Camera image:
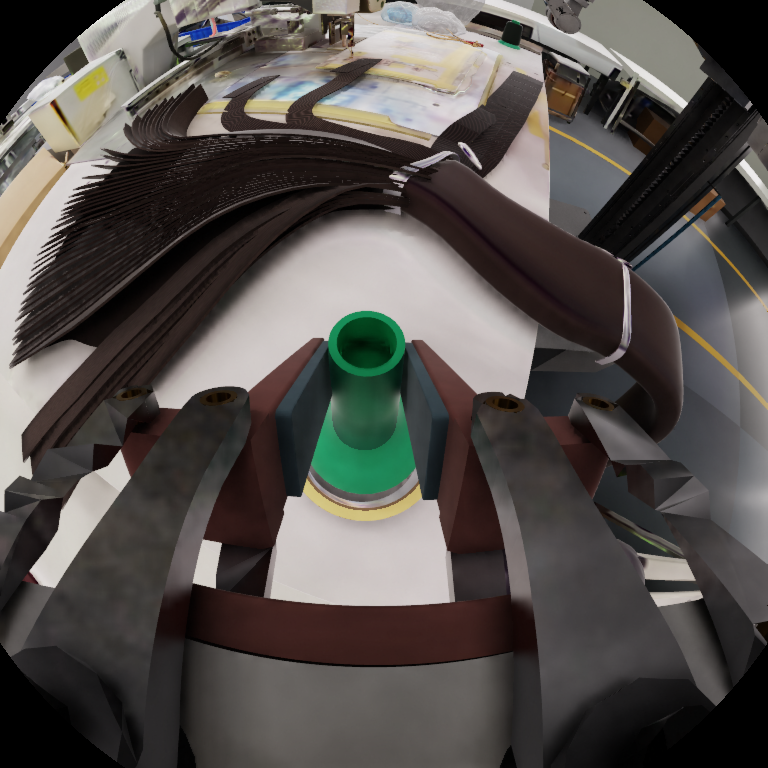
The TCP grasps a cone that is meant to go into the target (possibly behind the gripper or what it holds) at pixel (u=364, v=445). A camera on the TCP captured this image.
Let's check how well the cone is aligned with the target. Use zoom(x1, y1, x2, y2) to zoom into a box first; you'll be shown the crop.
zoom(240, 300, 490, 550)
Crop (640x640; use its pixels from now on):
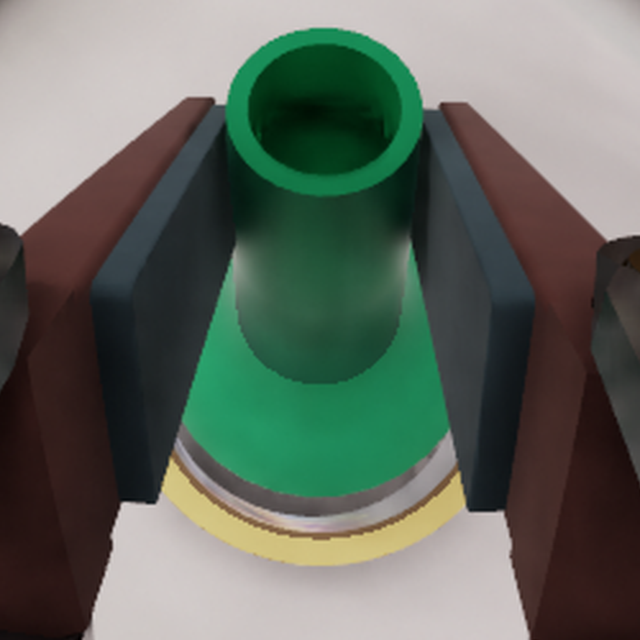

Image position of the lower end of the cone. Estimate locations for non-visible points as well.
(318, 338)

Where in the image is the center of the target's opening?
(318, 372)

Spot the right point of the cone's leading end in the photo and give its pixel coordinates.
(475, 339)

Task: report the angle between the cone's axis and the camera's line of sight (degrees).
15°

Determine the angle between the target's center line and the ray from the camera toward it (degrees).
3°

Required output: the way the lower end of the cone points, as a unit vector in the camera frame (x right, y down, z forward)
[-0.07, 0.41, 0.91]

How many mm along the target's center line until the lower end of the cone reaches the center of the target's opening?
Unclear from nearly end-on: probably 0 to 19 mm. A look from the side would help.

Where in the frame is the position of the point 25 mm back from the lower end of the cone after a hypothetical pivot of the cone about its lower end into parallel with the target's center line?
(319, 327)

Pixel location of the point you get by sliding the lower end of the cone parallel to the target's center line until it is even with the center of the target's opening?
(317, 344)

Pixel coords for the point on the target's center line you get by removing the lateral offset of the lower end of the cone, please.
(319, 368)

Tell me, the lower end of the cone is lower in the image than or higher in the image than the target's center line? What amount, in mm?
Higher, 7 mm

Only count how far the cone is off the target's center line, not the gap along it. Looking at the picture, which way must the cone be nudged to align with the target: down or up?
Down

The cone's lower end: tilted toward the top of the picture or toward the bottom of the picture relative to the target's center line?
Down

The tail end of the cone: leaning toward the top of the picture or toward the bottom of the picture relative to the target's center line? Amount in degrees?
Up, 10°
